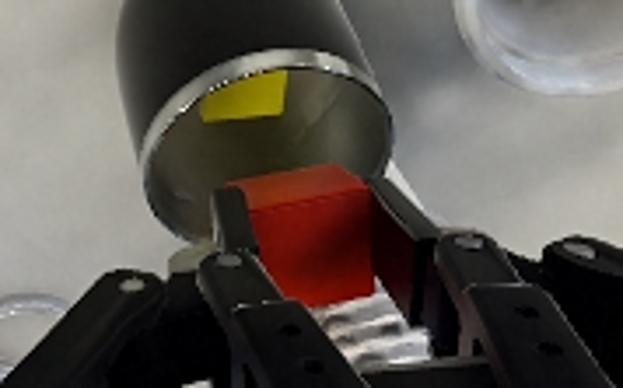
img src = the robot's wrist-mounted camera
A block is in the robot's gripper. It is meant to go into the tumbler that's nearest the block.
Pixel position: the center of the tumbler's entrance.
(270, 170)

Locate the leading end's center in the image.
(281, 216)

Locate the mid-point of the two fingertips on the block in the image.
(299, 217)

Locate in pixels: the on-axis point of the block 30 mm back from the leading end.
(302, 253)

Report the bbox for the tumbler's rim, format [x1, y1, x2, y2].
[148, 68, 389, 249]

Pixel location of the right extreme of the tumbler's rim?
(389, 129)

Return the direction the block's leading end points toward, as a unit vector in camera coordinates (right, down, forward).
[-0.04, -0.25, 0.97]

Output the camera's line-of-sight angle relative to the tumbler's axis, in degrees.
46 deg

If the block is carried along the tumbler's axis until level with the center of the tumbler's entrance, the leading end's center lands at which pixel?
(272, 189)

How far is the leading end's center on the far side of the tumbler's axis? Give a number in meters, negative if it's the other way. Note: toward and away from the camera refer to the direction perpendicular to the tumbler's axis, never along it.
0.0089

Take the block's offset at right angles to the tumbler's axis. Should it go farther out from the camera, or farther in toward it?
Farther in toward the camera, 8.9 mm.

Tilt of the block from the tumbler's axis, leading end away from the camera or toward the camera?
away

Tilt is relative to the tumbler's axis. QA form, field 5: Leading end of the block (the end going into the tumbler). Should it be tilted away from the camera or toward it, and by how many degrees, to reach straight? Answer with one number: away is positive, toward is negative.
-28°
